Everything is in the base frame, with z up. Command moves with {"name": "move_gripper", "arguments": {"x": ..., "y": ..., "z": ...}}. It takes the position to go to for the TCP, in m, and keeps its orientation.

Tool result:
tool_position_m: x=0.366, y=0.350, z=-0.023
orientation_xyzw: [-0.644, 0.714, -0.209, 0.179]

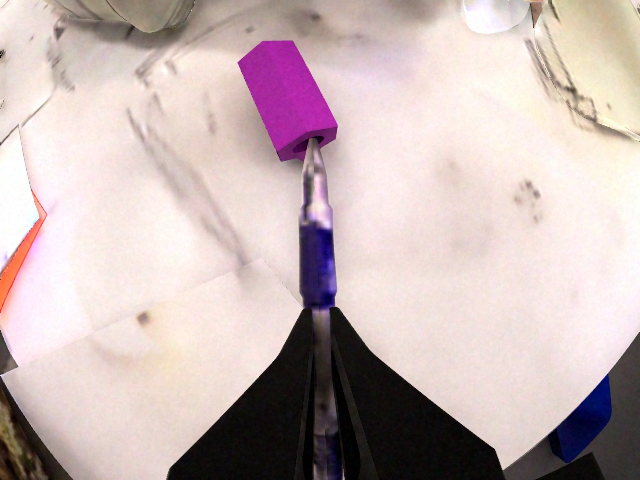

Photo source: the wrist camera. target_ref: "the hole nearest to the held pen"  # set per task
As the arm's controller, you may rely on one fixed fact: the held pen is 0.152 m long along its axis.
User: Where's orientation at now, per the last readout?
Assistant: [-0.644, 0.714, -0.209, 0.179]

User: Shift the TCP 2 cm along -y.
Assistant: {"name": "move_gripper", "arguments": {"x": 0.366, "y": 0.330, "z": -0.023}}
